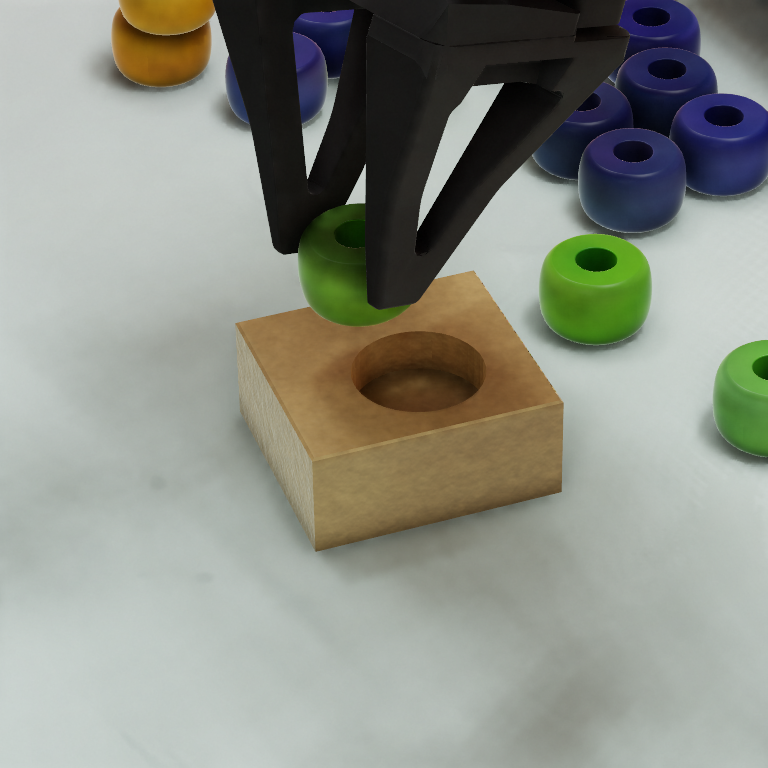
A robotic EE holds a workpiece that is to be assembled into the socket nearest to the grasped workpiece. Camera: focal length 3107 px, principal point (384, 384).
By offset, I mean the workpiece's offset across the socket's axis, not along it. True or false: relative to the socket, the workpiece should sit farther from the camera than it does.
False
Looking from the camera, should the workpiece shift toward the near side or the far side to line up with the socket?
Near side
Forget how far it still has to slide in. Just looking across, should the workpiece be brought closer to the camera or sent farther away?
closer
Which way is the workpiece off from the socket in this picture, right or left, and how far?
Left, 12.9 mm
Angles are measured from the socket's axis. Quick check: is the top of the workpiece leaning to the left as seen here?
Yes.
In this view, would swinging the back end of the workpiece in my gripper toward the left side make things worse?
Yes
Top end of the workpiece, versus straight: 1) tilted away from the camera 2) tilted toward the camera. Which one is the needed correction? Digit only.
1
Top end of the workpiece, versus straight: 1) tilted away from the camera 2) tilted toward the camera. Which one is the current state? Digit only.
2
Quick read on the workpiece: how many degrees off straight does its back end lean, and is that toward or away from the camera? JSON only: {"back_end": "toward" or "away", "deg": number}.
{"back_end": "toward", "deg": 4}
